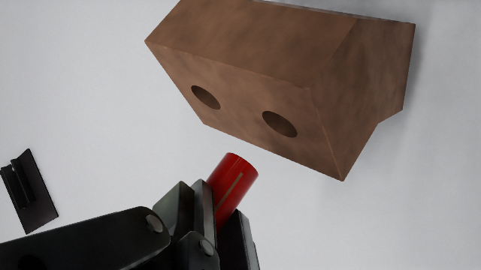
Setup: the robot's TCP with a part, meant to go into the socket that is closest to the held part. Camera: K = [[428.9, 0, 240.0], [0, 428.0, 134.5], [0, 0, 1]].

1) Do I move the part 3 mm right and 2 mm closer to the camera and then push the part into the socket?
Yes. It's already straight, so go ahead.
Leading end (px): [242, 164]
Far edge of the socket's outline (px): [275, 130]
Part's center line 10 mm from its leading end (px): [227, 184]
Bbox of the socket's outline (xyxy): [262, 111, 297, 137]
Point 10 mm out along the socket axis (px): [266, 143]
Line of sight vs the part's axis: 74 degrees
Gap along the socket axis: 22 mm
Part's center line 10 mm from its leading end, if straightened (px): [227, 185]
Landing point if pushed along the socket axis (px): [272, 121]
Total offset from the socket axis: 4 mm
